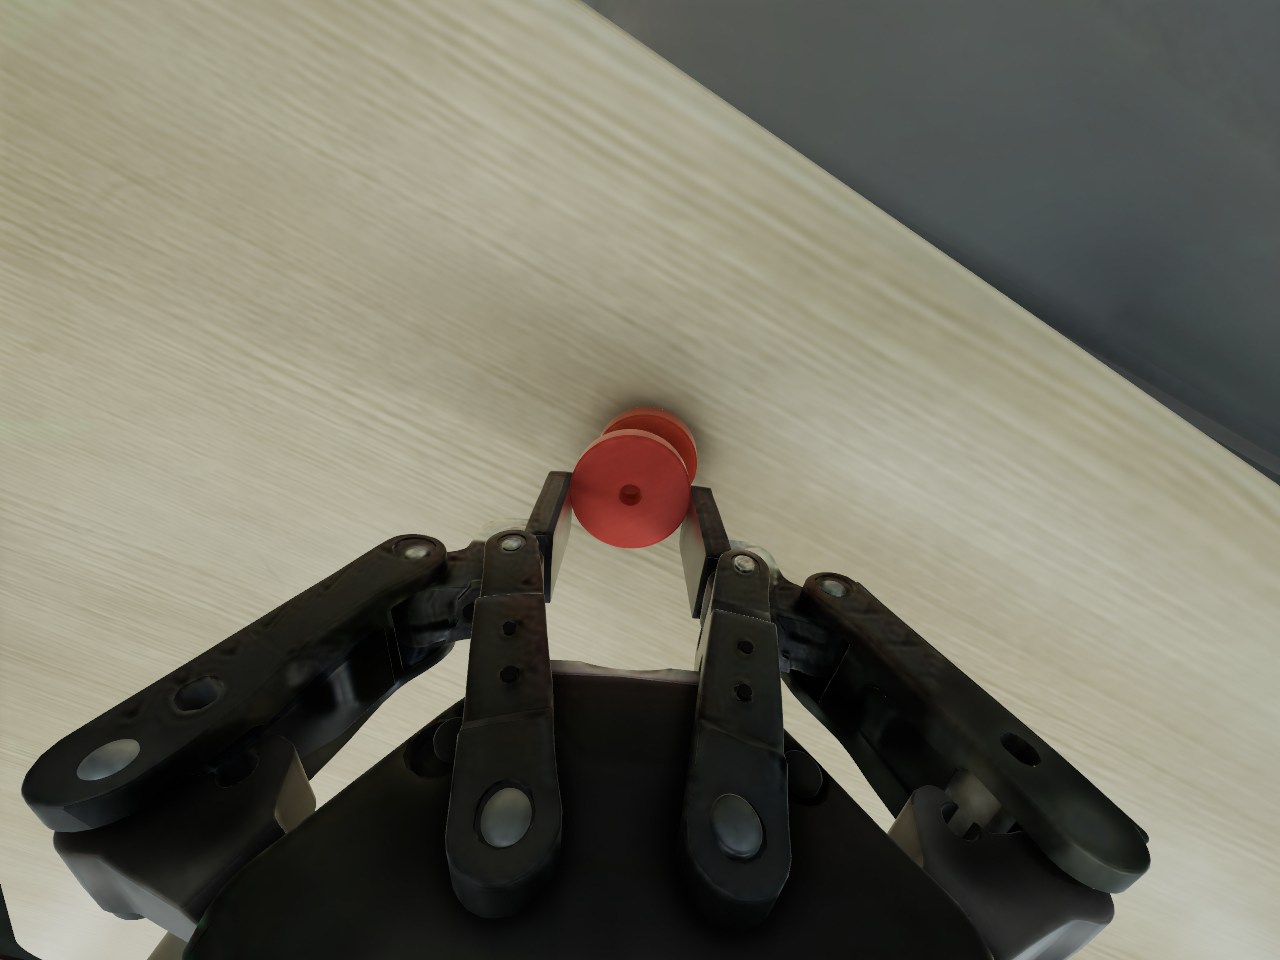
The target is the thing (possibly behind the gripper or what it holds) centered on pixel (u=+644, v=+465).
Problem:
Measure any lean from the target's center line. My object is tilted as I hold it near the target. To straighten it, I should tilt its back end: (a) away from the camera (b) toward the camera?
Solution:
a
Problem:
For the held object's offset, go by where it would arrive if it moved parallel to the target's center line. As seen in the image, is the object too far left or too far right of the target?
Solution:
Too far left
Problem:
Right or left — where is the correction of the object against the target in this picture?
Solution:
Right
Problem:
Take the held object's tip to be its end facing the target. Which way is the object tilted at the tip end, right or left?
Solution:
Left
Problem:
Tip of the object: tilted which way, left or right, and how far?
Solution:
3° to the left
